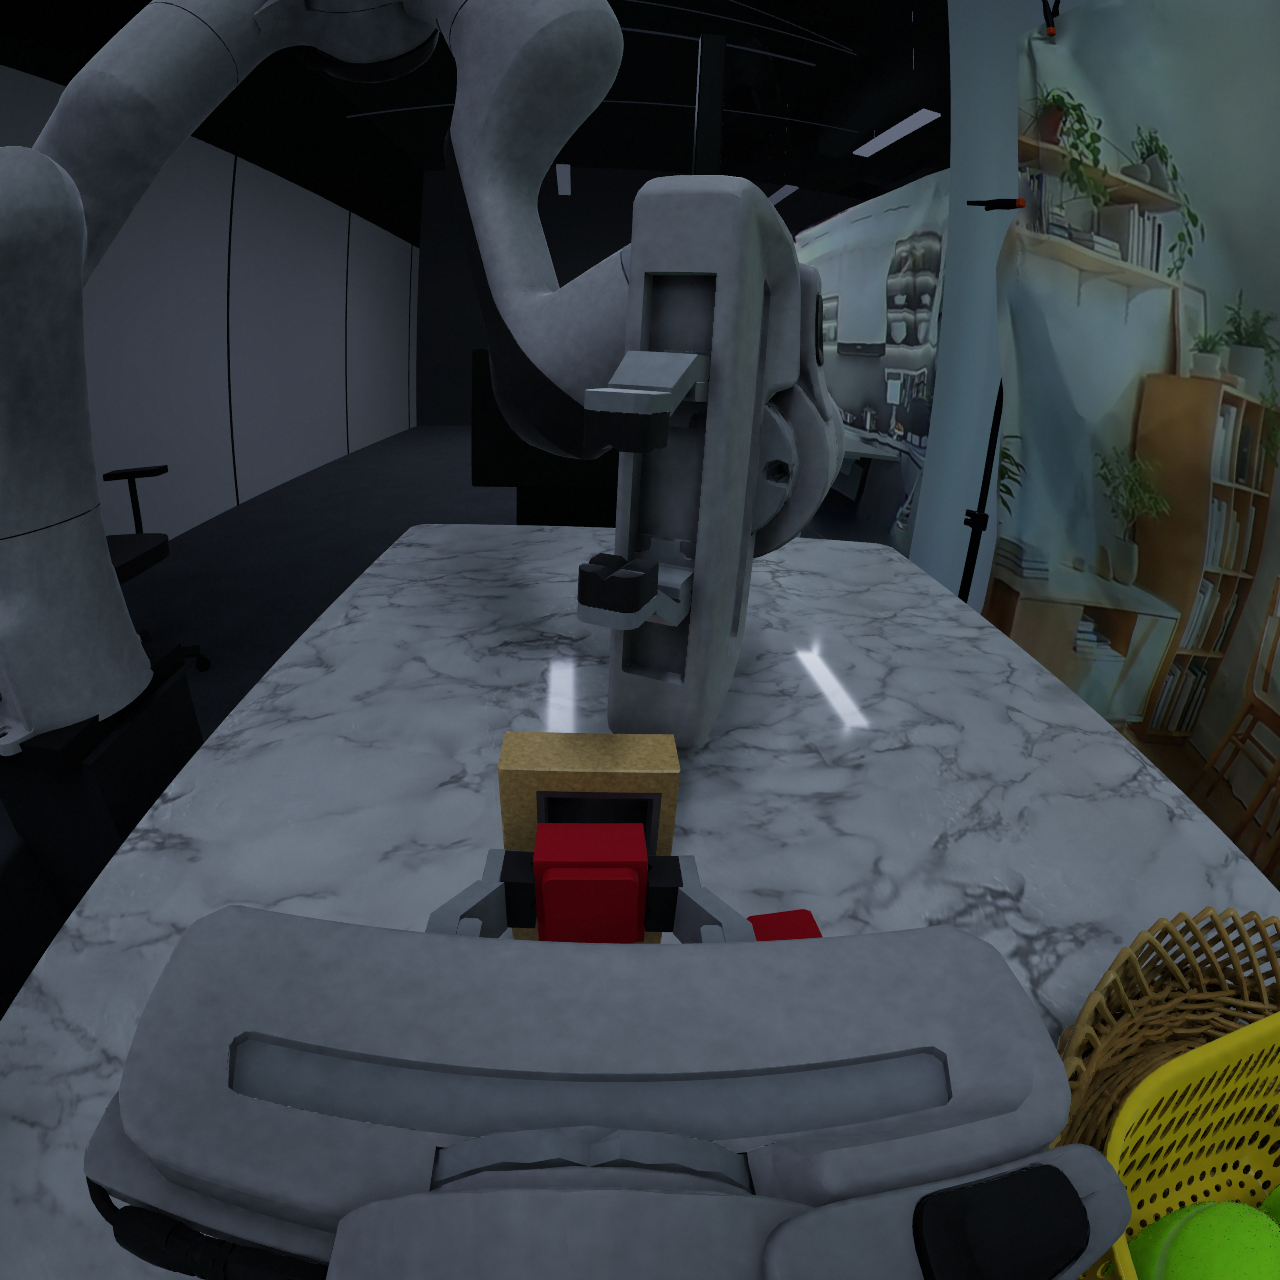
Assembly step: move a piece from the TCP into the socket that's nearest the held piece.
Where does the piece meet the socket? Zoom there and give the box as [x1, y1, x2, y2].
[510, 760, 730, 980]
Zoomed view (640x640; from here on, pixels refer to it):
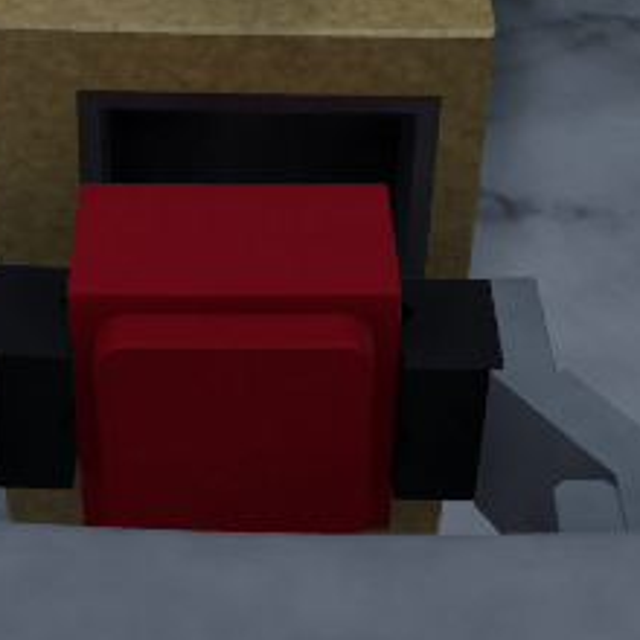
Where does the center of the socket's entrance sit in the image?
(255, 230)
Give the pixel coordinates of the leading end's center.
(234, 304)
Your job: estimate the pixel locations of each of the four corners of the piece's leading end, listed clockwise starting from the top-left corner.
(80, 181), (387, 182), (378, 413), (93, 413)
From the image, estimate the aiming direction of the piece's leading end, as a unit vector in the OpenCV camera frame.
[-0.07, -0.31, 0.95]
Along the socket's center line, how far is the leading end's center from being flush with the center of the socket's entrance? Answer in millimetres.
12.4 mm
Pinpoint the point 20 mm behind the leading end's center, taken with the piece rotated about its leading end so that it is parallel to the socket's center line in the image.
(235, 439)
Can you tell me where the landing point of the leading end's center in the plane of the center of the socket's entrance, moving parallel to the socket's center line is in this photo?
(234, 228)
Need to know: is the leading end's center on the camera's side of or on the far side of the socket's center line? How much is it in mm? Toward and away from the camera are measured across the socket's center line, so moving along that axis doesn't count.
camera's side, 0.3 mm
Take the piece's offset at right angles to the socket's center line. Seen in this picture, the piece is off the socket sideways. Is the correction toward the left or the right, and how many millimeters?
Toward the right, 2.4 mm
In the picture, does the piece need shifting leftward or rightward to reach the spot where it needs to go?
It needs shifting rightward.
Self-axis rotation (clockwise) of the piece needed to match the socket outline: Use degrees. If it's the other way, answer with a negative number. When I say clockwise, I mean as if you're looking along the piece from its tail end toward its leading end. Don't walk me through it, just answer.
1
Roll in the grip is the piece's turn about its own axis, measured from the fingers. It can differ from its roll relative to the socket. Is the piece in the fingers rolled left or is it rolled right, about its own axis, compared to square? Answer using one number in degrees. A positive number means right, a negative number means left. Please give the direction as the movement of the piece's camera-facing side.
-2
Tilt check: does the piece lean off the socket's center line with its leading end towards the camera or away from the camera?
away
